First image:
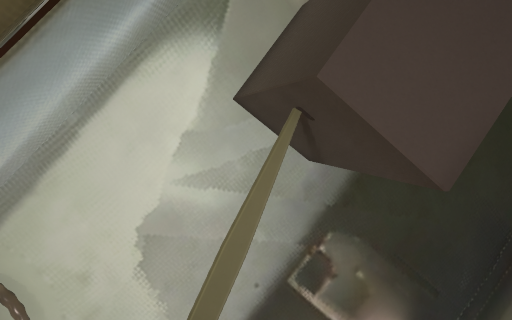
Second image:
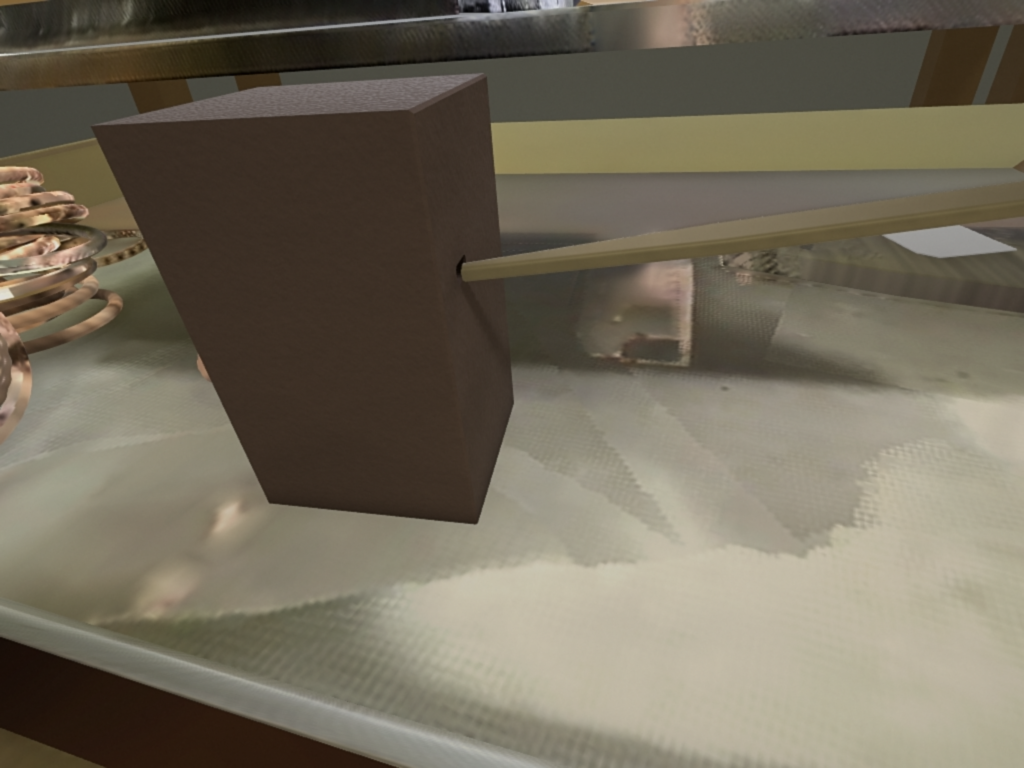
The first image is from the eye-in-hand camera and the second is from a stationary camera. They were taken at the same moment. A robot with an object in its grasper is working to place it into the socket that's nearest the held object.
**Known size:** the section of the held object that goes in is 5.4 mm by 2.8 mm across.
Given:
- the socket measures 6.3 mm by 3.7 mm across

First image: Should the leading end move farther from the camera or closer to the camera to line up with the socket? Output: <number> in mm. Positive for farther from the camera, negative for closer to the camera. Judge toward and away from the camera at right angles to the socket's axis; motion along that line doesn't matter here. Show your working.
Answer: The first image: leading end at (297, 110), socket at (305, 113)
The second image: leading end at (462, 272), socket at (461, 270)
Let g be the gap along the axis, d the offset away from the first image's camera, and s the offset to the right in the first image
s ≈ -2.4 mm
In the first image it looks 0.5 mm out along the axis: 0.96 g + 0.26 d = 0.5
In the second image it looks 0.5 mm across the axis (down is positive): 0.76 d - 0.65 s = 0.5
Solving: g = 0.9 mm, d = -1.4 mm
Answer: 1.4
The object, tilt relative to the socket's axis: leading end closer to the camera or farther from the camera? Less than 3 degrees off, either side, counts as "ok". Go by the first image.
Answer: ok
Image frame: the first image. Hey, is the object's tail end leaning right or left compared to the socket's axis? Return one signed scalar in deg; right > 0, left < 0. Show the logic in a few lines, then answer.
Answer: Leading end at (297, 110)
50 mm back along its center line: (220, 278)
If it were straight, that would be at (189, 259)
The difference has a component of 36.9 px right
At about 3.78 px/mm, that's 36.9 / 3.78 = 9.8 mm
Its tail end leans asin(9.8 / 50) = 11° that way, so its leading end points left
Answer: 11
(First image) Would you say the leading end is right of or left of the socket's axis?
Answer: left
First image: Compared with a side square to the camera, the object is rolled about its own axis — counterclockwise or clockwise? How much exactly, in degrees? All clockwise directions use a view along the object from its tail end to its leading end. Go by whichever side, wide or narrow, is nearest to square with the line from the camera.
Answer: clockwise, 15 degrees
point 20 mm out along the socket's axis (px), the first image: (264, 170)
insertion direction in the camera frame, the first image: [0.58, -0.81, 0.09]
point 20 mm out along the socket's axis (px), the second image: (577, 271)
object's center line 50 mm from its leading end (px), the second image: (767, 232)
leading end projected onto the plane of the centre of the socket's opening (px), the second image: (457, 272)
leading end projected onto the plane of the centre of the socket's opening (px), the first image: (299, 107)
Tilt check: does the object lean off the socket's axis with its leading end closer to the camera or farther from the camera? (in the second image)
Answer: closer
